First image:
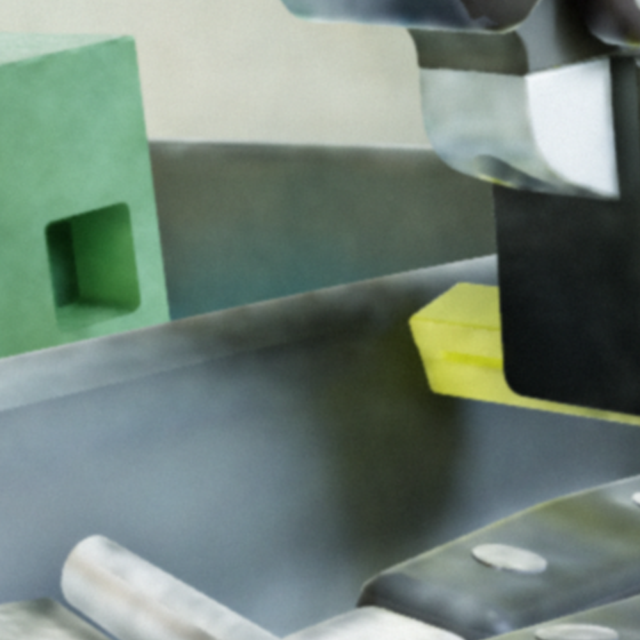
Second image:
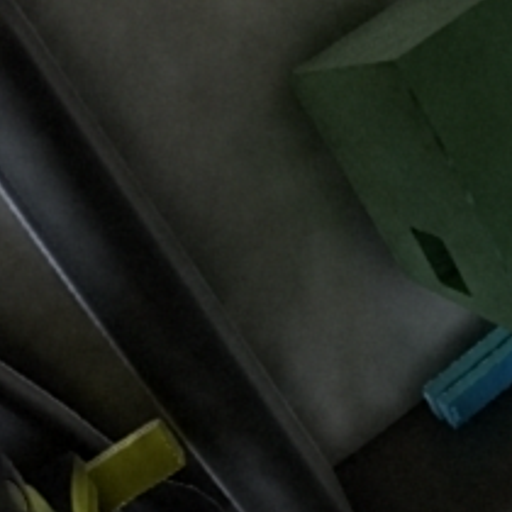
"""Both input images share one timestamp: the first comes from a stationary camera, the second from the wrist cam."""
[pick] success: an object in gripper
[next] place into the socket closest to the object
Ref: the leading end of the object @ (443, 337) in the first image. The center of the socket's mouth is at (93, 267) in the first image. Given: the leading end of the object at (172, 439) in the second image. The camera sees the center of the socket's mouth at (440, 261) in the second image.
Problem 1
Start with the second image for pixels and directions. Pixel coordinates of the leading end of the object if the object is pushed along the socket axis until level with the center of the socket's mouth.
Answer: (432, 256)
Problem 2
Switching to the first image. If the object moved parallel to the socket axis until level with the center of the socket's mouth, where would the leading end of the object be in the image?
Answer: (92, 291)
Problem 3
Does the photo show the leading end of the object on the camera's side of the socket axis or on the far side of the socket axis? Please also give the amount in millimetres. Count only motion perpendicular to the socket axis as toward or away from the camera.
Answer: 0.4 mm to the far side
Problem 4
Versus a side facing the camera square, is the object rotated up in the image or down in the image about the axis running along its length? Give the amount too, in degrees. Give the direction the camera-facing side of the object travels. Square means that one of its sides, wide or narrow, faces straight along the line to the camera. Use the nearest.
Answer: 34° down
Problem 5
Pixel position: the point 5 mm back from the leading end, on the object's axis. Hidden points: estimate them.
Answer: (475, 341)
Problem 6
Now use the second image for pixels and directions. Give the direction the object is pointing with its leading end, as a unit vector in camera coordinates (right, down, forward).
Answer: [0.83, -0.56, -0.03]
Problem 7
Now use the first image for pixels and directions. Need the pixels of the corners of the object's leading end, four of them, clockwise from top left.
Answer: (404, 318), (458, 279), (481, 356), (428, 395)
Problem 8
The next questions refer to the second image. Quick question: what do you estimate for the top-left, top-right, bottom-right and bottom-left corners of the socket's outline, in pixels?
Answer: (408, 226), (441, 237), (473, 299), (439, 283)
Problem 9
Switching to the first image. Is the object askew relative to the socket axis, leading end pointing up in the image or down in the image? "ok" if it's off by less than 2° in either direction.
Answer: ok
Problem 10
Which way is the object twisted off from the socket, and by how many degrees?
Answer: Counterclockwise, 14°
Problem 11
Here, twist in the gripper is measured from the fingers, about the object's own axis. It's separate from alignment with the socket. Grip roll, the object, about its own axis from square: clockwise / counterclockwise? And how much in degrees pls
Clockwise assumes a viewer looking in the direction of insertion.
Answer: 15° counterclockwise
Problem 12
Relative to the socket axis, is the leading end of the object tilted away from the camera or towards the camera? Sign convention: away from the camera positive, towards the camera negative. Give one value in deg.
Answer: 0
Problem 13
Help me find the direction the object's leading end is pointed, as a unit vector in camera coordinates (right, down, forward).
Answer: [-0.67, -0.07, 0.74]
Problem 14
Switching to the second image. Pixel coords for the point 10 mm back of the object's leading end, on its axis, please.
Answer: (130, 466)
